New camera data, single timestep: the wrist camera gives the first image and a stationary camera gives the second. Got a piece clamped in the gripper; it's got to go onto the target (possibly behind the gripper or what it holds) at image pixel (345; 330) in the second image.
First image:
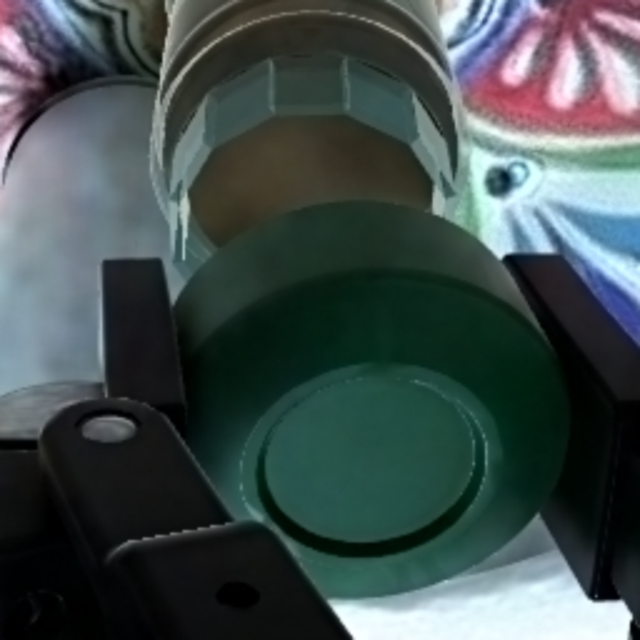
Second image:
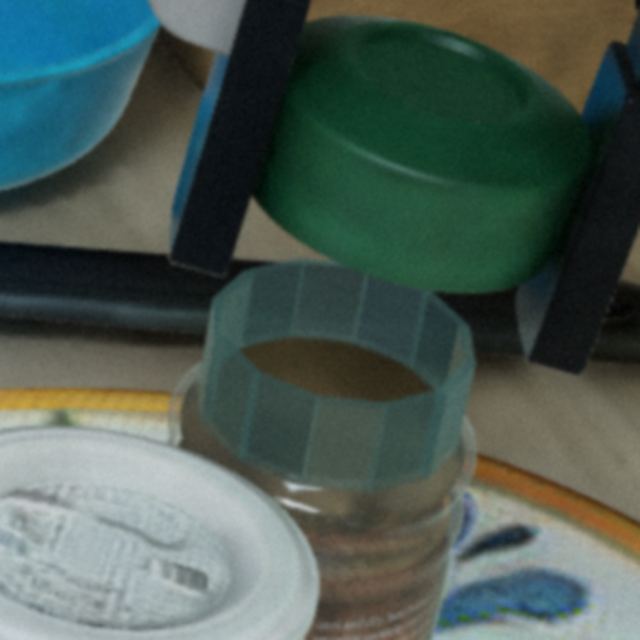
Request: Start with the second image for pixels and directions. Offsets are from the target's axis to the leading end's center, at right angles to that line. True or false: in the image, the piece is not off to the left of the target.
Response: True
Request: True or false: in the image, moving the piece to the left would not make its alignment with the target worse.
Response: True
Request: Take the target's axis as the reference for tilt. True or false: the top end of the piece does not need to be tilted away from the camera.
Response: True
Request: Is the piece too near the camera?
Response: Yes
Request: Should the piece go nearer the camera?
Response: No
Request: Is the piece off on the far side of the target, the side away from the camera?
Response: No
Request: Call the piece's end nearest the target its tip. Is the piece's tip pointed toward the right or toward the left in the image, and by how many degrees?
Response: Toward the left, 5.8°
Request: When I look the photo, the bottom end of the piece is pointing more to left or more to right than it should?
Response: left
